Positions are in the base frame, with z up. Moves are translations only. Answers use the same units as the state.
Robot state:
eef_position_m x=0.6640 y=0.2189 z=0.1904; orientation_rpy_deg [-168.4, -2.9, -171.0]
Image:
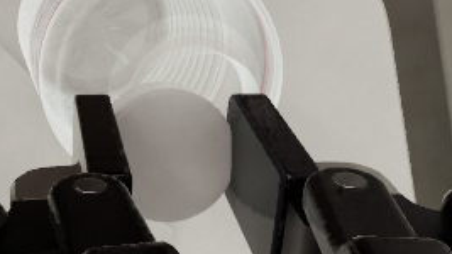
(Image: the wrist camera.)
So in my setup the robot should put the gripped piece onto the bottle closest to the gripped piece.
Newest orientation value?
[-168.4, -2.9, -171.0]
